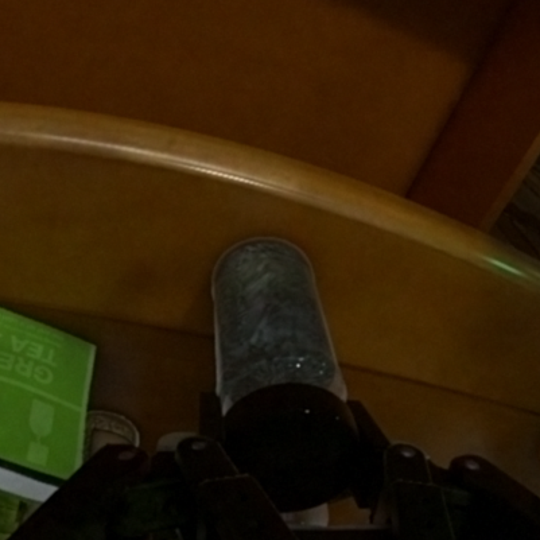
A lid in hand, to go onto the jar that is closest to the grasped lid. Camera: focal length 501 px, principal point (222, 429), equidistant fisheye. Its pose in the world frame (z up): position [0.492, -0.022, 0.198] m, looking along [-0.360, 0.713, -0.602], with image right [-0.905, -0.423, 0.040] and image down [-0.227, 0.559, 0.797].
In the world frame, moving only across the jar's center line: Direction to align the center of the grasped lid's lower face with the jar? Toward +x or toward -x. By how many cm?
-x, 0.04 cm
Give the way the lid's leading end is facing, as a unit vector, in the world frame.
[-0.10, 0.17, -0.98]
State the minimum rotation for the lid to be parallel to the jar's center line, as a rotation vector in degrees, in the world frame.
[-10, -6, 0]
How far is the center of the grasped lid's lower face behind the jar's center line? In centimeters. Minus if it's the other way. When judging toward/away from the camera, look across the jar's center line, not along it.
-0.02
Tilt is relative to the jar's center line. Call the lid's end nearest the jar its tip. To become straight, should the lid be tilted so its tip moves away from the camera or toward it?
It should be tilted so its tip moves toward the camera.
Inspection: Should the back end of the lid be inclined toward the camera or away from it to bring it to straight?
The back end should be inclined 11° away from the camera.
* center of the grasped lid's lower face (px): (286, 438)
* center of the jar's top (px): (282, 407)
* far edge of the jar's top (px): (288, 444)
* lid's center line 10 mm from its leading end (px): (289, 461)
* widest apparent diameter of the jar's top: 130 px
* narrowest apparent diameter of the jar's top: 82 px
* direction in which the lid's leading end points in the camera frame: [-0.01, -0.67, 0.75]
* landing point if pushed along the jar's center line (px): (281, 406)
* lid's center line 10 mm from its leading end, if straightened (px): (290, 465)
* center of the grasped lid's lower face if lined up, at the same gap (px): (287, 439)
